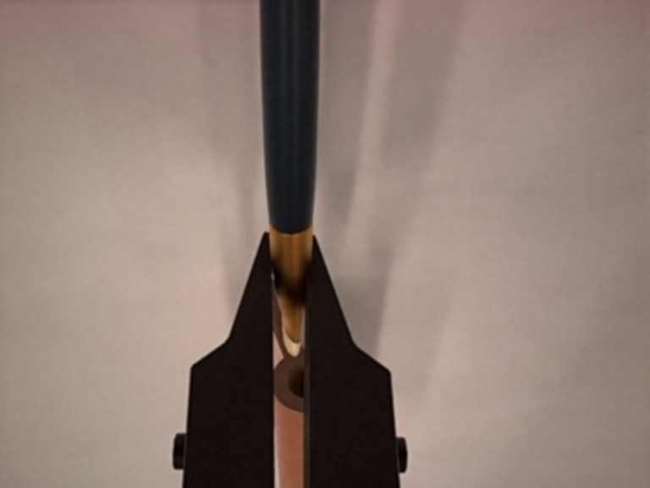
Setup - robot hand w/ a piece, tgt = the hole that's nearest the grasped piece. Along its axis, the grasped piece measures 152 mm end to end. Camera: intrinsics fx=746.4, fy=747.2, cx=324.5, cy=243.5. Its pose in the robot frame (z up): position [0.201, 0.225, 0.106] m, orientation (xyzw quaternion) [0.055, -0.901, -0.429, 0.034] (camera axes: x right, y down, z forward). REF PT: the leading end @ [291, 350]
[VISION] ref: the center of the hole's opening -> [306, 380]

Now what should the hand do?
Shift the piece 3.2 mm right and 4.2 mm towards the camera. Then push it straight in.
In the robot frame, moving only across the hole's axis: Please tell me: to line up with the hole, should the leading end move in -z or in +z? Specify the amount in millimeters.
4.1 mm +z
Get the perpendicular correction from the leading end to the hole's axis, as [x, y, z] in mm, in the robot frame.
[-3.2, -0.4, 4.1]
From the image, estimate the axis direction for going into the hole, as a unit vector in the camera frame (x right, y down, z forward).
[-0.02, 0.63, 0.78]
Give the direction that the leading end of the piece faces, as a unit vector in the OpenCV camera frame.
[-0.03, 0.61, 0.79]
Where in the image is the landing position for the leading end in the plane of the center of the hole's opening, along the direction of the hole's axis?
[291, 363]
